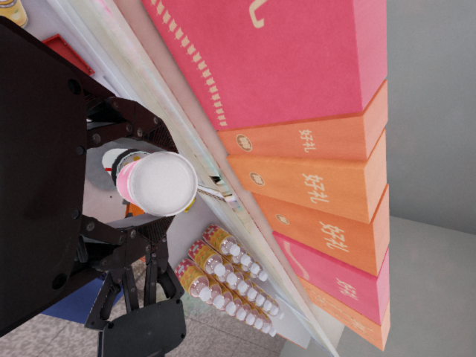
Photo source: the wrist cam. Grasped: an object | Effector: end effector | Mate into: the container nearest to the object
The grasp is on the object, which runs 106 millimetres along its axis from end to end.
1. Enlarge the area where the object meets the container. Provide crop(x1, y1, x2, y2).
crop(70, 130, 190, 250)
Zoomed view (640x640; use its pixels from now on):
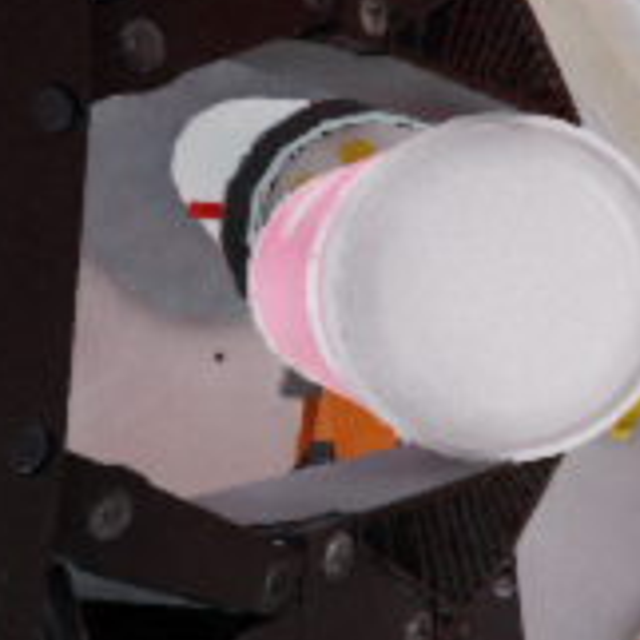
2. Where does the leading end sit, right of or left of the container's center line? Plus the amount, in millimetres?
left, 7.0 mm
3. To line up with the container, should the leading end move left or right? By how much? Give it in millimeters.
right, 7.0 mm
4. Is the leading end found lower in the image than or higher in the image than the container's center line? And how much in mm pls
lower, 9.0 mm
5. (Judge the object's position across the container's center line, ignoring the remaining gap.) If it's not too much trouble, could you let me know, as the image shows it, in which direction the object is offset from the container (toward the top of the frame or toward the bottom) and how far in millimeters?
Toward the bottom of the frame, 9.0 mm
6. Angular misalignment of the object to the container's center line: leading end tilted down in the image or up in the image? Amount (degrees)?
down, 7.9°
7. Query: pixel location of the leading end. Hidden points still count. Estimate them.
(387, 278)
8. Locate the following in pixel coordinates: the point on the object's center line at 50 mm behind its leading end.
(438, 281)
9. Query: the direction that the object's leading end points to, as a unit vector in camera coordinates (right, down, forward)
[-0.64, 0.00, 0.77]
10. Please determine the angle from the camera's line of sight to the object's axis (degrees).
11.6°
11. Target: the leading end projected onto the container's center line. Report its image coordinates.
(413, 242)
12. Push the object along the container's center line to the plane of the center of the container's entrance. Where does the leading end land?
(363, 263)
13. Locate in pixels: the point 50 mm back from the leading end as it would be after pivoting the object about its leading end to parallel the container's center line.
(439, 312)
